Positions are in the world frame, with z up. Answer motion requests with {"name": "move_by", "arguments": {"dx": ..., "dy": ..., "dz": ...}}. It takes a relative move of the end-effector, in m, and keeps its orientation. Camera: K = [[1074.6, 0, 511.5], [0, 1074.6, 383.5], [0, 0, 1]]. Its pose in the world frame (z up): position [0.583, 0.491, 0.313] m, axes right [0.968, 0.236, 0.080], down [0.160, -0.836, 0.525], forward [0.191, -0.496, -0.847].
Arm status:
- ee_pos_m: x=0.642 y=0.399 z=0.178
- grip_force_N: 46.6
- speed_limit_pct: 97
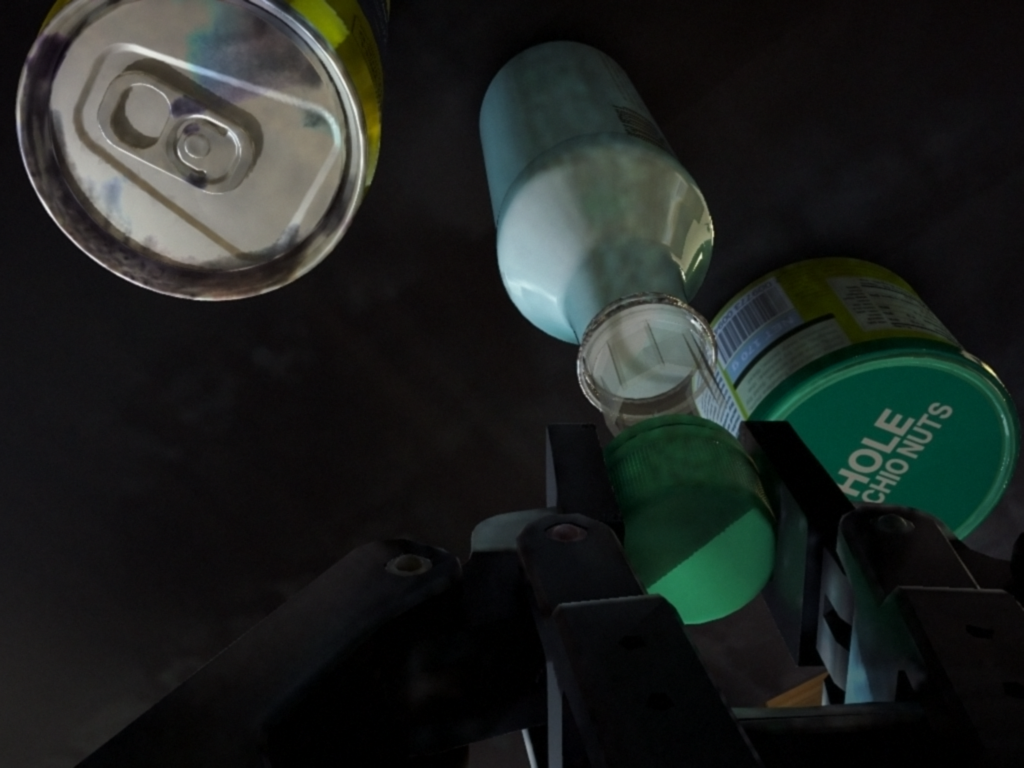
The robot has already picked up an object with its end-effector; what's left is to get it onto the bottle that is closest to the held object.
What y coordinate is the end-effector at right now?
0.399 m
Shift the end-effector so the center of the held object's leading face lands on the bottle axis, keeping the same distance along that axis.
{"name": "move_by", "arguments": {"dx": 0.004, "dy": 0.000, "dz": 0.000}}
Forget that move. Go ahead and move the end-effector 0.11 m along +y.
{"name": "move_by", "arguments": {"dx": 0.000, "dy": 0.110, "dz": 0.000}}
